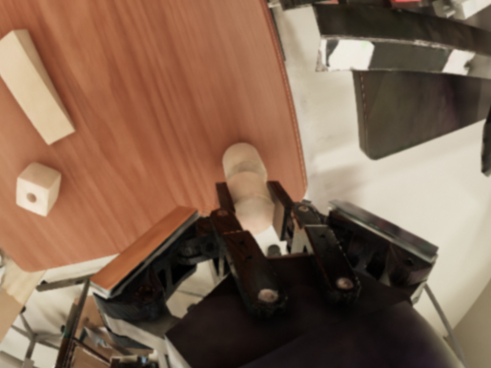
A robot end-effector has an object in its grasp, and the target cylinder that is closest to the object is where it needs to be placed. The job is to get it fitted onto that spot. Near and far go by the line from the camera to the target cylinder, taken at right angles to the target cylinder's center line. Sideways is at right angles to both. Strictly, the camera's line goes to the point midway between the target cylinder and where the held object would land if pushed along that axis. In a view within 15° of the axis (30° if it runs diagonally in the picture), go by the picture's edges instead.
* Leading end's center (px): (244, 190)
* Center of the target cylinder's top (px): (247, 179)
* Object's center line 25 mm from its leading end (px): (251, 212)
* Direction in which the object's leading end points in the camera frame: [-0.04, -0.48, 0.87]
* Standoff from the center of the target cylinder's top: 10.0 mm
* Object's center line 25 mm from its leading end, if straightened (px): (251, 213)
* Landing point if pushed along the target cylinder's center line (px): (242, 182)

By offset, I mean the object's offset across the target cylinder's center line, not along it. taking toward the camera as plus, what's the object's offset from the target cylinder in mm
-1.7 mm

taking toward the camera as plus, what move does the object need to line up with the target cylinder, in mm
+1.7 mm

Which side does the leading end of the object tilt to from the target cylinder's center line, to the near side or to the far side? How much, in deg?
Far side, 1.7°
